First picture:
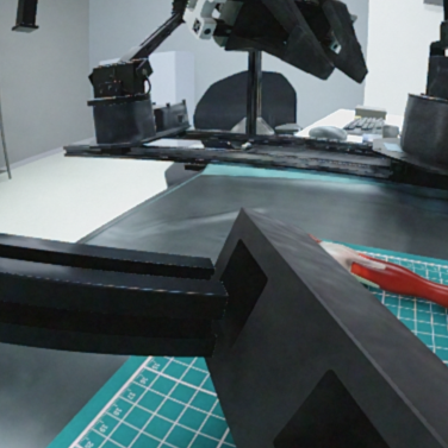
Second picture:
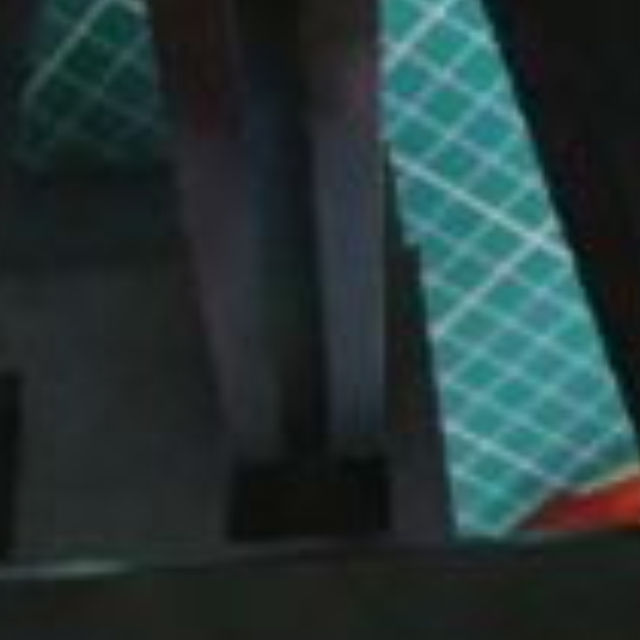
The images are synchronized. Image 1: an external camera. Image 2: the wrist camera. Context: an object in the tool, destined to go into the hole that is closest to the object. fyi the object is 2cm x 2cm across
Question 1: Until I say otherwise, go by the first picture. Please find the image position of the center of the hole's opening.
(235, 291)

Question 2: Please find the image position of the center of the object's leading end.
(210, 306)

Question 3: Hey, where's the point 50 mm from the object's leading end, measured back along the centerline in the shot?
(20, 289)

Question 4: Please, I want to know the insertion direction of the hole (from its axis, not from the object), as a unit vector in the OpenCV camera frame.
[0.82, 0.28, 0.50]

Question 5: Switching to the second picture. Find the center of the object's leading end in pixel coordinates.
(301, 379)

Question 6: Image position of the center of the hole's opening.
(303, 440)

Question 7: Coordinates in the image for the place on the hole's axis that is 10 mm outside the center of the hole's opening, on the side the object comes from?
(300, 424)

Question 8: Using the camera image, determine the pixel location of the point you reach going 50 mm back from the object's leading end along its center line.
(282, 182)

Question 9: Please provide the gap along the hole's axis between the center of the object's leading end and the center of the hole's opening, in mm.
5 mm

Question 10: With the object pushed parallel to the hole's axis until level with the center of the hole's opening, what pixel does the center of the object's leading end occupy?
(302, 387)

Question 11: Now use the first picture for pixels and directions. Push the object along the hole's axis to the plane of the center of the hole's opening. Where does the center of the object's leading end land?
(225, 309)

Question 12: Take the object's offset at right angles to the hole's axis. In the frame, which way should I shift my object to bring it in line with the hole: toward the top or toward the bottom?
top

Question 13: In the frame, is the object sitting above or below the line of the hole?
Below

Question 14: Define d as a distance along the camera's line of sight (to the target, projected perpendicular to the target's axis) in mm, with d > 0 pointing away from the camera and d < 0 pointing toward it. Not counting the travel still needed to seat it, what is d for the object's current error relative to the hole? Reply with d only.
4

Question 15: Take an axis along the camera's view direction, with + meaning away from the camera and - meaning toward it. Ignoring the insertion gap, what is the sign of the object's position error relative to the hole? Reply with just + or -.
+

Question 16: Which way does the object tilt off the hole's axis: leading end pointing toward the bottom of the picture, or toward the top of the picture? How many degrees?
up, 8.5°

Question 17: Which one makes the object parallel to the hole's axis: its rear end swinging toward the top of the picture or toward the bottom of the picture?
up

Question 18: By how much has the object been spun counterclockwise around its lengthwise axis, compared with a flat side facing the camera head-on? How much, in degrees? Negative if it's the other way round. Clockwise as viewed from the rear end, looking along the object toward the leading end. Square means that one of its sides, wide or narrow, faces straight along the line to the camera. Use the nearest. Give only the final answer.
-34.7

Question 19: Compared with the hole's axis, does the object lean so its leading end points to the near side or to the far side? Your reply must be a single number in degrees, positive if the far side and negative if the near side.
-5.7

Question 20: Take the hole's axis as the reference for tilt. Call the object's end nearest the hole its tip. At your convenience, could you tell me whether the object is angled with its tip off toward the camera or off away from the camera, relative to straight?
Toward

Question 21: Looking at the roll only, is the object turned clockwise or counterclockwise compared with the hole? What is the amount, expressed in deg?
counterclockwise, 1.1°
